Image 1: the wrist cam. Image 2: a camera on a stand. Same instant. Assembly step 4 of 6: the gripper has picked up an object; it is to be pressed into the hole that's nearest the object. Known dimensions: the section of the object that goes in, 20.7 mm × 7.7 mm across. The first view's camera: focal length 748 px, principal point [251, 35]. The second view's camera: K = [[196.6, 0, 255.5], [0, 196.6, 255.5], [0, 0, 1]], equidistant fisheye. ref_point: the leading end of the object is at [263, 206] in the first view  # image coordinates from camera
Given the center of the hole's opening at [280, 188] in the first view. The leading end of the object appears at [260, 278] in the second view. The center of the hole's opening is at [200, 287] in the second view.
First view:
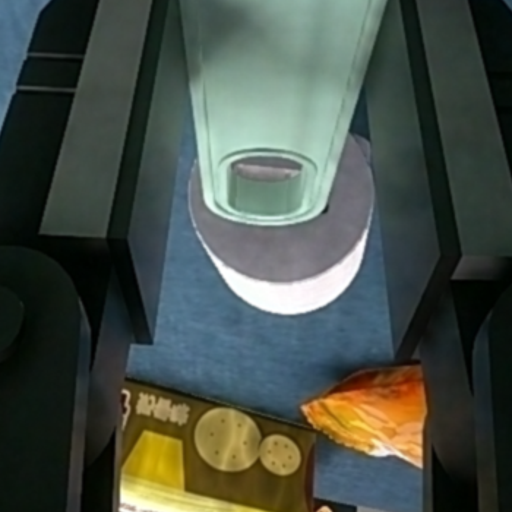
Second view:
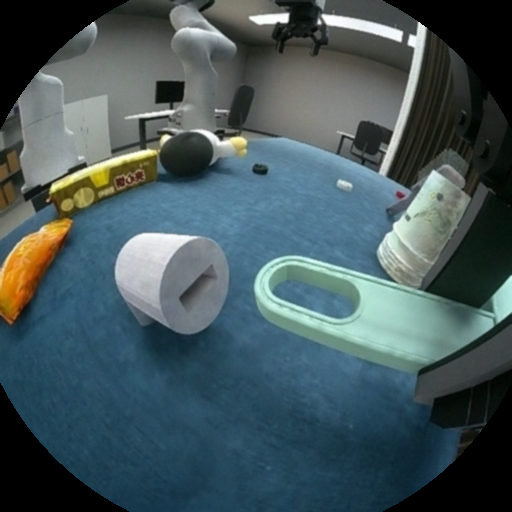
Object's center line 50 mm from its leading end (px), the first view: [277, 50]
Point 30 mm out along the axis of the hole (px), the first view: [272, 140]
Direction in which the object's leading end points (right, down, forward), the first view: [-0.02, 0.57, 0.82]
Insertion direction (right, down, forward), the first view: [0.08, 0.47, 0.88]
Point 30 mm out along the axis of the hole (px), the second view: [266, 306]
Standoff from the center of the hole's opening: 3.03 cm
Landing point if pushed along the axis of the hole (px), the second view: [188, 263]
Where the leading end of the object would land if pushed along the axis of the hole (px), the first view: [273, 245]
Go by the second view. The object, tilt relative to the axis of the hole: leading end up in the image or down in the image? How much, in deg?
Up, 9°
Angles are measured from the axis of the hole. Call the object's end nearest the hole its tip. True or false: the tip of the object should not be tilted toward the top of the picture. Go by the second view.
True
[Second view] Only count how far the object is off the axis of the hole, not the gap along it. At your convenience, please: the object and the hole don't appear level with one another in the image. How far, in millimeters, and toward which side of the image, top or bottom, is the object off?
Toward the top, 8.1 mm
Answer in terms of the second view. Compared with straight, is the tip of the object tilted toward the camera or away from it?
The tip is tilted 2° toward the camera.
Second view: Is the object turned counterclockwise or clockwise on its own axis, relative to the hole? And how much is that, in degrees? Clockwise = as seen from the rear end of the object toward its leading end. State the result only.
Counterclockwise, 6°
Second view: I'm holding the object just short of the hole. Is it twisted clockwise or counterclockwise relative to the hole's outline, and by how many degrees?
Counterclockwise, 6 degrees.
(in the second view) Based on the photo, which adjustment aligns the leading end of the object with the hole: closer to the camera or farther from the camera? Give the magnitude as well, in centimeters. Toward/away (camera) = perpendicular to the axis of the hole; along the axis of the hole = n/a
Farther, 0.97 cm
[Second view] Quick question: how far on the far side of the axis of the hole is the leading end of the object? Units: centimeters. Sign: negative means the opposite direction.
-0.97
